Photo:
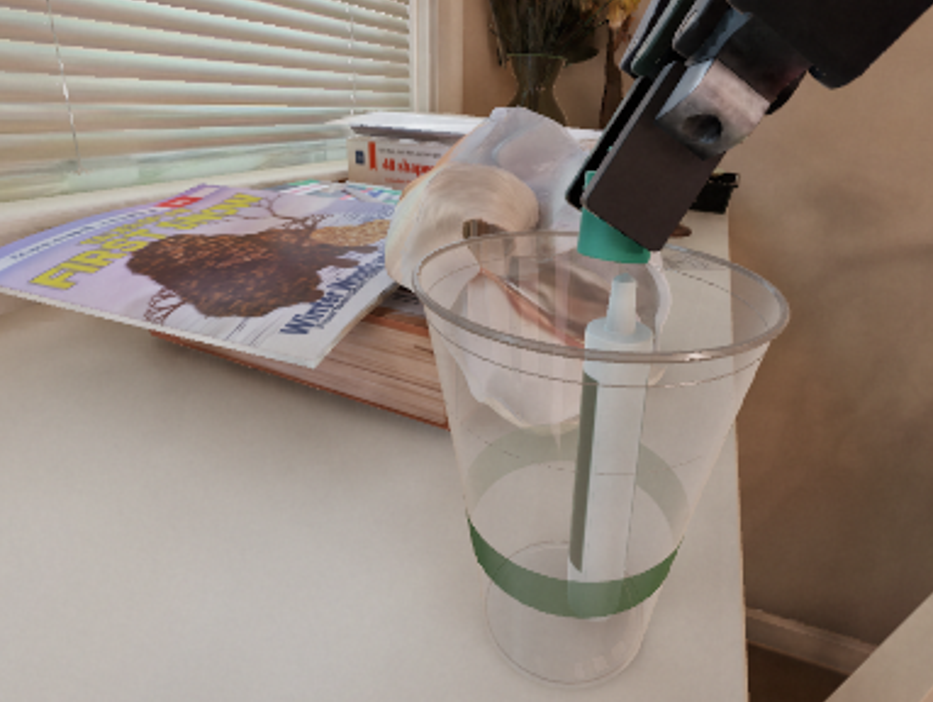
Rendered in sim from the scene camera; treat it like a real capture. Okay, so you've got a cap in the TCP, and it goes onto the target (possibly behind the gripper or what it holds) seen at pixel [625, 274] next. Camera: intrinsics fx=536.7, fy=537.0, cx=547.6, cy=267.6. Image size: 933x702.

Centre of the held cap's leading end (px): (612, 258)
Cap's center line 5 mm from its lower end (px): (615, 239)
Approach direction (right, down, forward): [-0.07, 0.95, 0.30]
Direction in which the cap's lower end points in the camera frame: [-0.14, 0.98, 0.13]
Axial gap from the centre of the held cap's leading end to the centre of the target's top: 4.6 mm
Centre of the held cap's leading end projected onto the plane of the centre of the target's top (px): (610, 275)
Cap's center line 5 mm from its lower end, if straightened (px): (614, 239)

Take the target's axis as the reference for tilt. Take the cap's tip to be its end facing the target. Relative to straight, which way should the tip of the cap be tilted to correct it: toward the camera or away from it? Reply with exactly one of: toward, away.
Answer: away

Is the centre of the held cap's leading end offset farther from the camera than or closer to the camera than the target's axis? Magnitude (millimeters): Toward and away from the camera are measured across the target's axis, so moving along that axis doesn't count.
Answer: Closer, 2.3 mm
